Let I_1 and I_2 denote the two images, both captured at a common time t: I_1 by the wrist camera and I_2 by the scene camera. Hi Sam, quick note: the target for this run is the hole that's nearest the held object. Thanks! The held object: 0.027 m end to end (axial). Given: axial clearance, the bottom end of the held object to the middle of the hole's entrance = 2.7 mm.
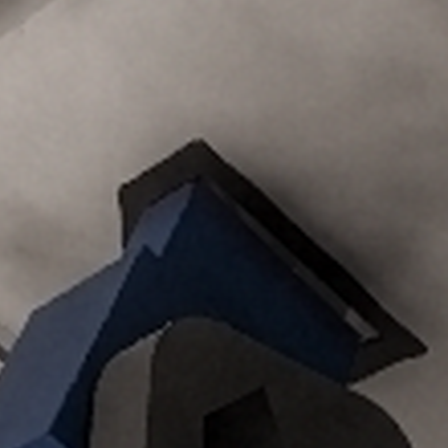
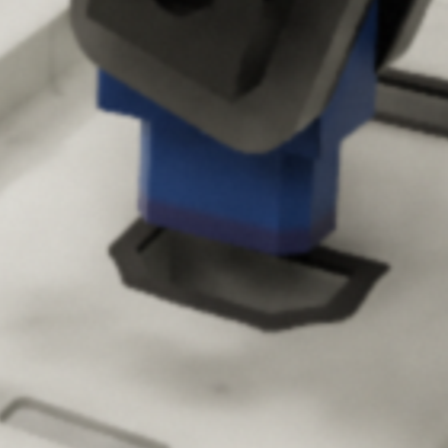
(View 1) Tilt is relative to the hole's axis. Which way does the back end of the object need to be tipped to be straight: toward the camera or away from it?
The back end needs to be tipped away from the camera.
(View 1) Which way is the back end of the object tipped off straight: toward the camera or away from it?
The back end is tipped toward the camera.
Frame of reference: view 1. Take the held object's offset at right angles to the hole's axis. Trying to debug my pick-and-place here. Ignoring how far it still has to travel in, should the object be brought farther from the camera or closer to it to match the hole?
Farther
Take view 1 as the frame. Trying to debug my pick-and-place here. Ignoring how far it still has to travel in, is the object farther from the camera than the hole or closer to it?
Closer
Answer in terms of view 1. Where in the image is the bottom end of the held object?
(244, 278)
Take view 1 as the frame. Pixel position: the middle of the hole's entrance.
(249, 276)
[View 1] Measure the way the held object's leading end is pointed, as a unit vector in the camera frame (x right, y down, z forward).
[0.32, -0.57, 0.76]
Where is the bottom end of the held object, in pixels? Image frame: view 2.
(230, 223)
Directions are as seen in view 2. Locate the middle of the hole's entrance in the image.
(233, 268)
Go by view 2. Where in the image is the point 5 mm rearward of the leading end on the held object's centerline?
(232, 170)
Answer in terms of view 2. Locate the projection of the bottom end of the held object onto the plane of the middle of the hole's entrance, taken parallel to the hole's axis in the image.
(230, 249)
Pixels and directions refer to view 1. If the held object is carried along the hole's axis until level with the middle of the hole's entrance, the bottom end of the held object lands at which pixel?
(257, 251)
